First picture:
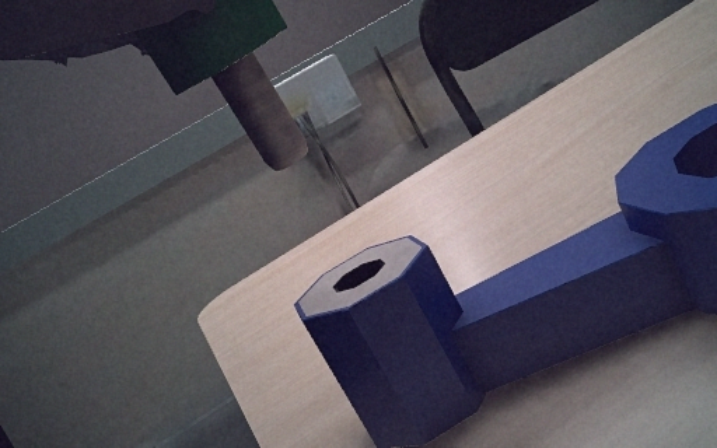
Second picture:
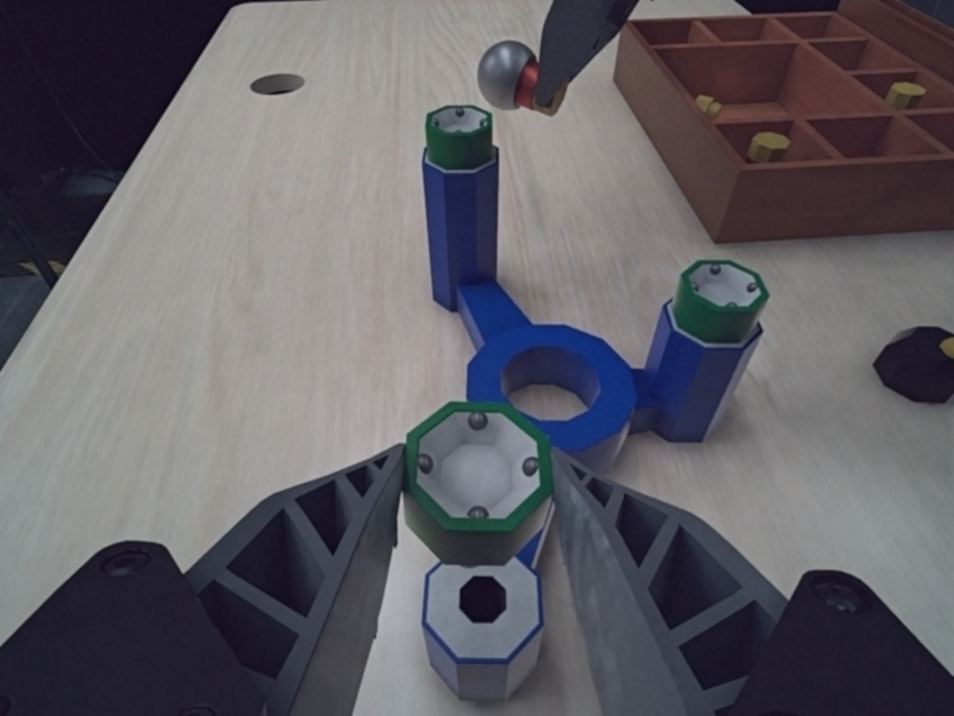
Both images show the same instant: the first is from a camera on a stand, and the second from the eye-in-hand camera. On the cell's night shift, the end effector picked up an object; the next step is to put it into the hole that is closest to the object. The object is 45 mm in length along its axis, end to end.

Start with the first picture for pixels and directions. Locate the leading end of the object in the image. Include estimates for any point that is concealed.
(291, 161)
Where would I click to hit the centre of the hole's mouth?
(358, 275)
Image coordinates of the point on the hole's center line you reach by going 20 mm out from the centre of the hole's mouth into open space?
(320, 207)
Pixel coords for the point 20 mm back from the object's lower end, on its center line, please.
(248, 90)
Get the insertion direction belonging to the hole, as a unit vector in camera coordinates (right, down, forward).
[0.47, 0.85, 0.24]
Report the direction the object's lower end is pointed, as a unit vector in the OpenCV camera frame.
[0.49, 0.81, 0.31]
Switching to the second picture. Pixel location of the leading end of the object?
(469, 550)
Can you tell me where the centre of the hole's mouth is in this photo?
(482, 599)
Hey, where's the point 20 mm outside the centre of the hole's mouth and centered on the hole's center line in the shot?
(482, 570)
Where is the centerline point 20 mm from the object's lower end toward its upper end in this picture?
(472, 516)
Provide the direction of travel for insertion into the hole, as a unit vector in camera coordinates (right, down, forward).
[0.01, 0.69, 0.73]
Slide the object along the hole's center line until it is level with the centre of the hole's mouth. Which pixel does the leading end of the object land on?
(471, 599)
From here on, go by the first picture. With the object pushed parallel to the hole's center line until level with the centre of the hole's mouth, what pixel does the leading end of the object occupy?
(354, 273)
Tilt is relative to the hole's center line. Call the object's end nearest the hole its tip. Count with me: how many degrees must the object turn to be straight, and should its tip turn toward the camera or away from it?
3.6 degrees, toward the camera.
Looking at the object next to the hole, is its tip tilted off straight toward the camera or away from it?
Its tip is tilted off away from the camera.
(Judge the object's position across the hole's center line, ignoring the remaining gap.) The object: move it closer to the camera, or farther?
Closer
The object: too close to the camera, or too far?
Too far
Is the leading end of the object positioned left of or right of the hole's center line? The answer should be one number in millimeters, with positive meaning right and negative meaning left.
-0.6
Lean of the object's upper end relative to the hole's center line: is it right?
No
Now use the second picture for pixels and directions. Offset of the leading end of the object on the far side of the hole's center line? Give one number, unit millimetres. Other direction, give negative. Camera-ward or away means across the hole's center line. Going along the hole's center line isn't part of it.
-0.2
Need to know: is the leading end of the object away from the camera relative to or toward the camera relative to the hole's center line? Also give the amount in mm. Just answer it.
0.2 mm toward
